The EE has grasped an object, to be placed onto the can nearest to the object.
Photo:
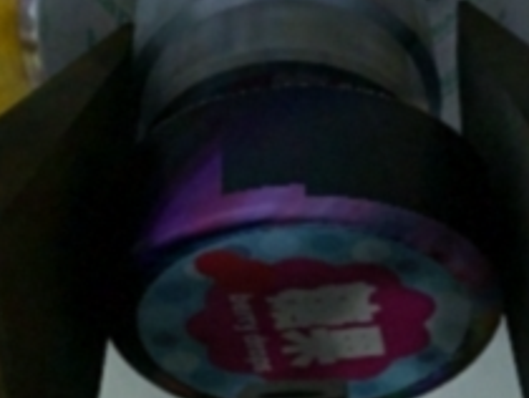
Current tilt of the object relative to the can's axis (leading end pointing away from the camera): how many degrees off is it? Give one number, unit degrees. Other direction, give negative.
-10

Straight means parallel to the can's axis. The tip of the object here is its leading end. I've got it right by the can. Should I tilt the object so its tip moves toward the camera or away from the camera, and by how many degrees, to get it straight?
Tip away from the camera, 10°
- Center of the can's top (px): (285, 179)
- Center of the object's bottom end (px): (300, 207)
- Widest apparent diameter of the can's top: 302 px
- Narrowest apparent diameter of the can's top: 225 px
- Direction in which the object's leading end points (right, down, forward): [-0.02, -0.69, 0.73]
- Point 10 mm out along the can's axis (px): (286, 233)
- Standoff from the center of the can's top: 5.4 mm
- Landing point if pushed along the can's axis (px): (299, 179)
